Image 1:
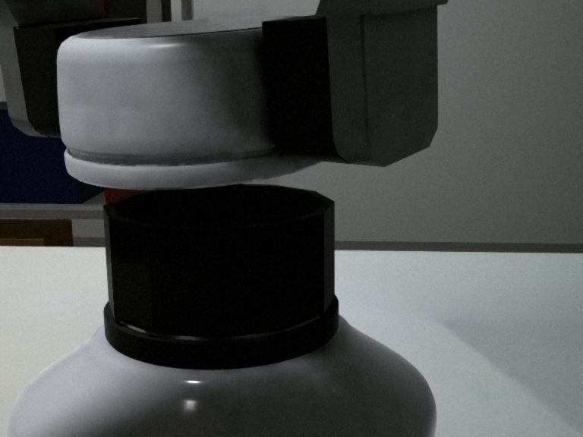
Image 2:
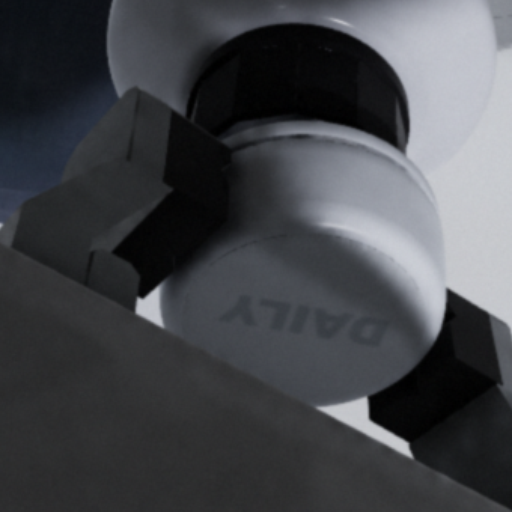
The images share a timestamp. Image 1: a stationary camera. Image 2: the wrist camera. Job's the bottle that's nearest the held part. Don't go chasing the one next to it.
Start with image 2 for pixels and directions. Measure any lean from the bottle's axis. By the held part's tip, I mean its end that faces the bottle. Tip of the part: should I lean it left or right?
Right.
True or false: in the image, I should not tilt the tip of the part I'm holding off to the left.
True
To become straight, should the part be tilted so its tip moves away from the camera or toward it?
It should be tilted so its tip moves toward the camera.
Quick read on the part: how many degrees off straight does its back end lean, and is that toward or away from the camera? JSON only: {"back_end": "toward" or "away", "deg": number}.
{"back_end": "toward", "deg": 4.2}
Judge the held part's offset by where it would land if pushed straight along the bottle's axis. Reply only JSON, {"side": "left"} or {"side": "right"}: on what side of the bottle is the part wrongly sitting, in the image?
{"side": "right"}
